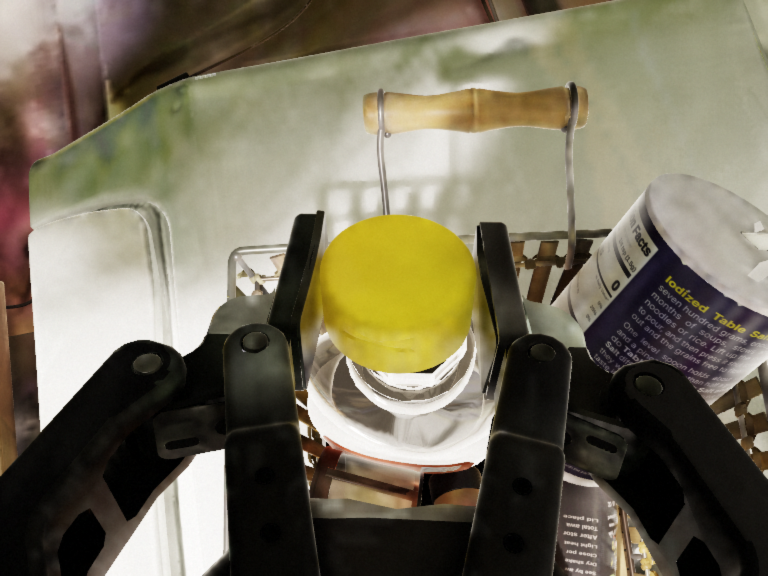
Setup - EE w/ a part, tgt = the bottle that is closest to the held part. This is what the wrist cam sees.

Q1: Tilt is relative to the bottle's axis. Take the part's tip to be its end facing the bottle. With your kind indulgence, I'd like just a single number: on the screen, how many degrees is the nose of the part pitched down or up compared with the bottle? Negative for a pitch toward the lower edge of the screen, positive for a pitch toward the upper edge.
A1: -25°
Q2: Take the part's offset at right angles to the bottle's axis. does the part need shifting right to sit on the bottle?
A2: yes
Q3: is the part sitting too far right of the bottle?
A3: no
